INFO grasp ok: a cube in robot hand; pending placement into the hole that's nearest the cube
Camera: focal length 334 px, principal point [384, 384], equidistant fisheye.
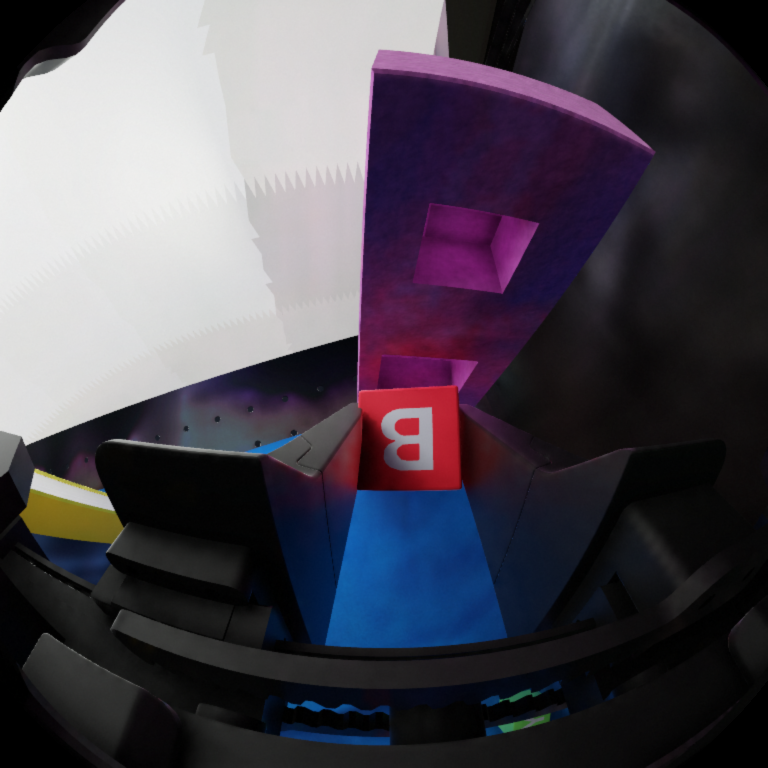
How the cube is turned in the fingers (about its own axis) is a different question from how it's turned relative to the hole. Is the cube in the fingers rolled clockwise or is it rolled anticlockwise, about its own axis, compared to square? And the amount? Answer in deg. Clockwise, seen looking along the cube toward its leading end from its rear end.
Anticlockwise, 13°
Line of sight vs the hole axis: 63°
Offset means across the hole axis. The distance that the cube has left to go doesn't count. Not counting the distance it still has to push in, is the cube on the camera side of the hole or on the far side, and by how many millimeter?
On the camera side, 3.3 mm.
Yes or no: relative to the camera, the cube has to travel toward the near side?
No
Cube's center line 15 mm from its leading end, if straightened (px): [413, 444]
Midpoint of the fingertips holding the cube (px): [403, 419]
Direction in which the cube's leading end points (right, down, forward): [0.01, -0.95, 0.32]
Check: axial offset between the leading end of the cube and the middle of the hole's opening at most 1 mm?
No
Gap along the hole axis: 9.4 mm
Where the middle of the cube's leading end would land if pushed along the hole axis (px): [413, 375]
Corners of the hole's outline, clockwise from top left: [381, 354], [478, 361], [453, 399], [376, 395]
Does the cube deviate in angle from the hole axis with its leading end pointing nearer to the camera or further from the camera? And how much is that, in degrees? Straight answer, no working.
Nearer, 7°
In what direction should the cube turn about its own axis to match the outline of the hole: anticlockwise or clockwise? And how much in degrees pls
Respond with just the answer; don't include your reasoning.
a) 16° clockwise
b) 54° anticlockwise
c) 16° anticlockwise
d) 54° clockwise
a
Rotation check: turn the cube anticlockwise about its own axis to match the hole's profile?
No
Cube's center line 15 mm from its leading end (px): [413, 445]
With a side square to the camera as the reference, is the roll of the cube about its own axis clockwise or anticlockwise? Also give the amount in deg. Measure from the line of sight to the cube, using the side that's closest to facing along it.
Anticlockwise, 7°
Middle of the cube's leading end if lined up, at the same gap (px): [423, 404]
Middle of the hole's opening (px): [422, 379]
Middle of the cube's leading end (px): [413, 400]
